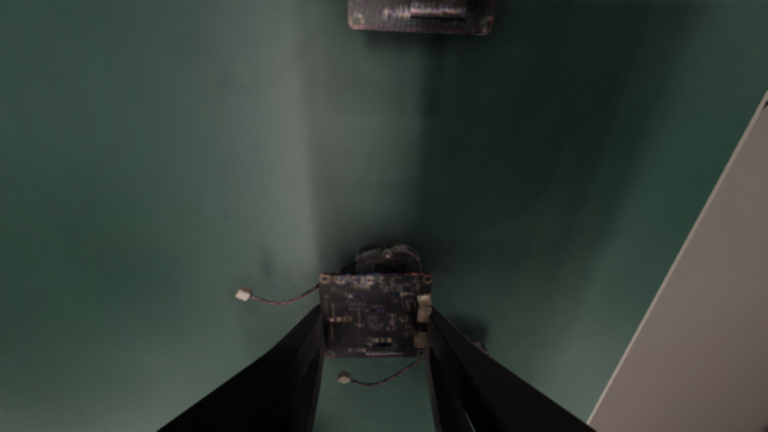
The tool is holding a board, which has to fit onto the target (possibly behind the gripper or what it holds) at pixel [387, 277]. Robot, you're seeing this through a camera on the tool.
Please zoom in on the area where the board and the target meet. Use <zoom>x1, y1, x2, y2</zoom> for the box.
<zoom>290, 190, 460, 360</zoom>
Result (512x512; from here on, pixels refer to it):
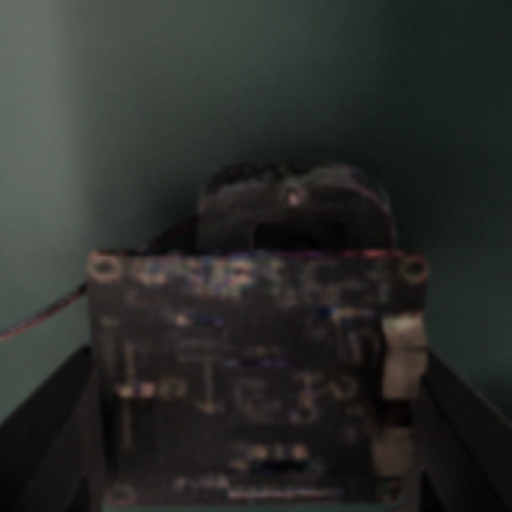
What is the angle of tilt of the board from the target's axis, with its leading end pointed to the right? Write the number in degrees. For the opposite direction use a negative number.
-1
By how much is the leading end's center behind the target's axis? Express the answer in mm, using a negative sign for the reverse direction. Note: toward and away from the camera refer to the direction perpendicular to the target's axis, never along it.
+8
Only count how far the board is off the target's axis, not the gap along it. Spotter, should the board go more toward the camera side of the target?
Yes
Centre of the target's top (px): (293, 264)
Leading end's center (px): (255, 378)
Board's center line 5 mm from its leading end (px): (255, 409)
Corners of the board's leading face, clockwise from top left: (87, 245), (427, 247), (398, 491), (105, 493)
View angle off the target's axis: 37 degrees
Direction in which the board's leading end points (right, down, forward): [-0.04, -0.39, 0.92]
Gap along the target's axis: 11 mm
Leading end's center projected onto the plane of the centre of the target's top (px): (255, 316)
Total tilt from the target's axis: 1 degree
